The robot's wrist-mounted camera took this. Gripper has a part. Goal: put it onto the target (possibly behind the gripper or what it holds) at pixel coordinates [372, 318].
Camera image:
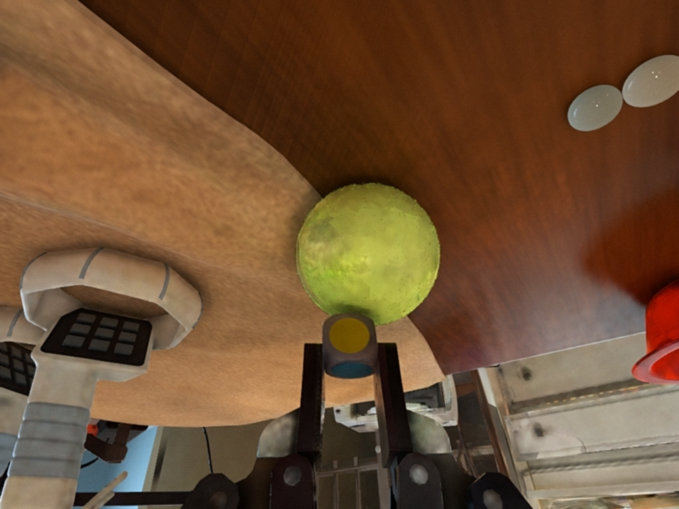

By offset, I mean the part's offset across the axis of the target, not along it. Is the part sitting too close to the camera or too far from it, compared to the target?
Too close

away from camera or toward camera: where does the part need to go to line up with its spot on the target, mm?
away from camera, 2.0 mm

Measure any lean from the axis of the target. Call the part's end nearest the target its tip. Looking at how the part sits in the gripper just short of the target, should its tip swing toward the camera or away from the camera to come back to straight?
Its tip should swing 3° toward the camera.

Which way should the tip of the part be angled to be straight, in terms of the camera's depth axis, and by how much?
Toward the camera, 3°

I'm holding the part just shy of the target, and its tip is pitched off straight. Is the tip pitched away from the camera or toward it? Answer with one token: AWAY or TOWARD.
AWAY

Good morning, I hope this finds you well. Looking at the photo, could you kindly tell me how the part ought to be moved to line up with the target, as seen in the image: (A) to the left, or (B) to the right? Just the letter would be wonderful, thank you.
B
